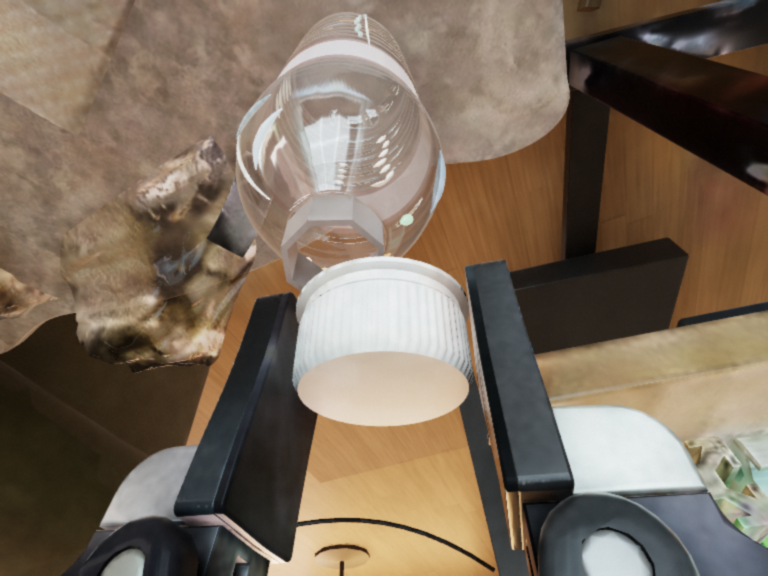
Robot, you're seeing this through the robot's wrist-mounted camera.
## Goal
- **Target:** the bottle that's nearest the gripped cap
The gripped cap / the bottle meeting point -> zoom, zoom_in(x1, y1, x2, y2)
zoom_in(200, 30, 600, 430)
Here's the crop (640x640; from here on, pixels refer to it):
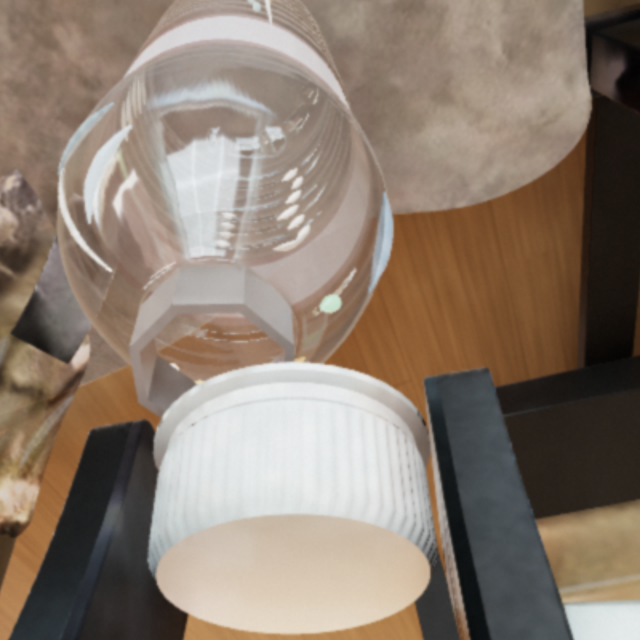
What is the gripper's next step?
Swing the gripped cap's rear end 12° toward the camera, pivoting on its leading end. Move the gripped cap 10.0 mm left and 5.1 mm away from the camera. Then slide it straight on.
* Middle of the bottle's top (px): (214, 374)
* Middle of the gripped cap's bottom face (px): (292, 453)
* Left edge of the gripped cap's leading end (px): (155, 449)
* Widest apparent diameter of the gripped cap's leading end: 275 px
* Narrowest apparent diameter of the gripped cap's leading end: 161 px
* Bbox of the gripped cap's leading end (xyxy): [154, 360, 429, 521]
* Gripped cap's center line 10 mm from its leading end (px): (292, 532)
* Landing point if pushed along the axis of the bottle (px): (285, 346)
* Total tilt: 12°
